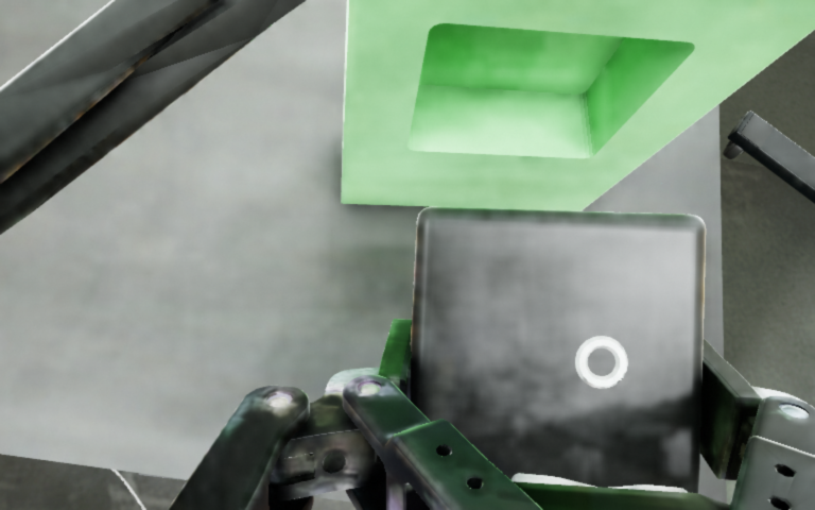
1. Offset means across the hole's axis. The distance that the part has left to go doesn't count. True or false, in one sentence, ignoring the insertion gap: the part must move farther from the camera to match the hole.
False, it must not move farther from the camera.
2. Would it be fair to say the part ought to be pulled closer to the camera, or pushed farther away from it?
pulled
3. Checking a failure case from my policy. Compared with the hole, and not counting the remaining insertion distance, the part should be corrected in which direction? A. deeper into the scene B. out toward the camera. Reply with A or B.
B
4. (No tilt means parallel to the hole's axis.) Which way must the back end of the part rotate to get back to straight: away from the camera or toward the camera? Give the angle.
Toward the camera, 11°
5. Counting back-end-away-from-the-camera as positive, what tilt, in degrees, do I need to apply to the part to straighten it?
-11 degrees
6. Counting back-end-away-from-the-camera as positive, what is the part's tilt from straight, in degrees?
11 degrees
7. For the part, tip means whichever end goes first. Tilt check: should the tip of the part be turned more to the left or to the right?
left
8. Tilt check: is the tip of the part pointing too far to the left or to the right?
right
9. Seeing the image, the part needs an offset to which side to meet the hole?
The left
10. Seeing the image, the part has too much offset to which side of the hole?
The right
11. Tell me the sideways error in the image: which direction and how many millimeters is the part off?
Right, 1.1 mm
